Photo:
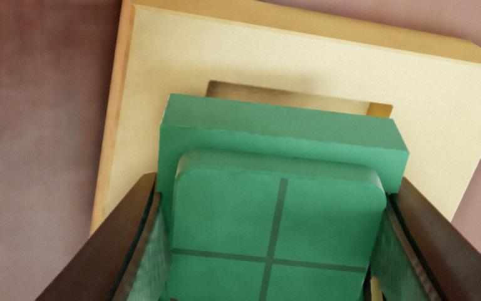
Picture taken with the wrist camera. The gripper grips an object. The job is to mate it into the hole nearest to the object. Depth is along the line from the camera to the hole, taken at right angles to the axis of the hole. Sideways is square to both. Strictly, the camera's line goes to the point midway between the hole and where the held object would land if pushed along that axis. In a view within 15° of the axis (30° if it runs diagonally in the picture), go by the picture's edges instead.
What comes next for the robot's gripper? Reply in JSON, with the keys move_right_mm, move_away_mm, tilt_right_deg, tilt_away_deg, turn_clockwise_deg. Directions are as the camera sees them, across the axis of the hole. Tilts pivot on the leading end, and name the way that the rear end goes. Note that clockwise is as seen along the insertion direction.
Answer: {"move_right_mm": 3.6, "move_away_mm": 13.5, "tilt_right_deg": 13, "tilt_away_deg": 6, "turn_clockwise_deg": 7}

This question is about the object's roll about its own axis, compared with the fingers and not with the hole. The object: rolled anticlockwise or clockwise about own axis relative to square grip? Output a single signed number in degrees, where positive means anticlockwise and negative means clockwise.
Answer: -8

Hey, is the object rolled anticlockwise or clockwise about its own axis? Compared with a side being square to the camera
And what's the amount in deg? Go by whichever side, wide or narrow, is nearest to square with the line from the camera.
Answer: 10° clockwise

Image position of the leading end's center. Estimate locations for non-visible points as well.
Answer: [266, 199]

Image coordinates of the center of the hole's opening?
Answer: [280, 179]

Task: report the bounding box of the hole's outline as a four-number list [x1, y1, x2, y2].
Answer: [171, 79, 394, 257]

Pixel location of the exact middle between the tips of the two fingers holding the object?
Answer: [265, 208]

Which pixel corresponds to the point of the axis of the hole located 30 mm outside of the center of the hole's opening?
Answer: [336, 283]

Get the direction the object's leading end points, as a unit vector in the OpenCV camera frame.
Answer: [0.02, -0.49, 0.87]

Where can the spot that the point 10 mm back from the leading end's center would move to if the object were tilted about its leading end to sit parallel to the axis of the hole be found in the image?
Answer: [286, 239]

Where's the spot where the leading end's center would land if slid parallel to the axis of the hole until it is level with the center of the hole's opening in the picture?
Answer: [236, 134]
